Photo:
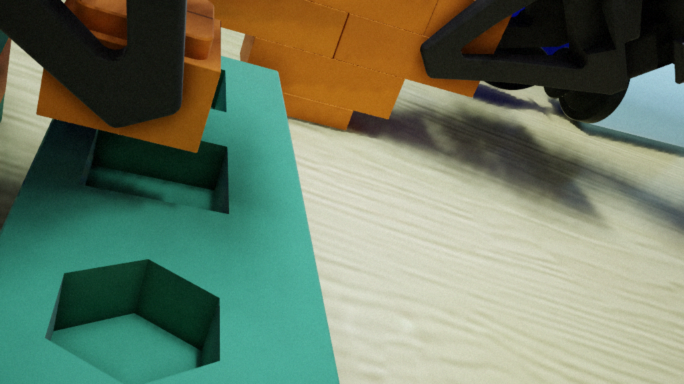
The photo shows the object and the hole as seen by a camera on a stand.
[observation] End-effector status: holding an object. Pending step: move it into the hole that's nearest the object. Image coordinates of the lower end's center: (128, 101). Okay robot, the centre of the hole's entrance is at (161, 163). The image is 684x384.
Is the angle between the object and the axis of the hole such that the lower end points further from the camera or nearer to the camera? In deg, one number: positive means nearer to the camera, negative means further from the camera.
0

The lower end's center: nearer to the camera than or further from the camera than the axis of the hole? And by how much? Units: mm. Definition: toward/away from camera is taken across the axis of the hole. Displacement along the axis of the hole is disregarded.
3.8 mm nearer

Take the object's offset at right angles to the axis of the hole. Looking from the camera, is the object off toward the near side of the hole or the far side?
Near side

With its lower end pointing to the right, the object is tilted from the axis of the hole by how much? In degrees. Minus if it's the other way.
-1

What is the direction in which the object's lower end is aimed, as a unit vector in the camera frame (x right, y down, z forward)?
[-0.35, 0.81, 0.46]

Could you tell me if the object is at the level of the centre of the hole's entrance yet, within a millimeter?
No

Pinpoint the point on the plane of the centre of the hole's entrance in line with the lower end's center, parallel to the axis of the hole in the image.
(115, 161)
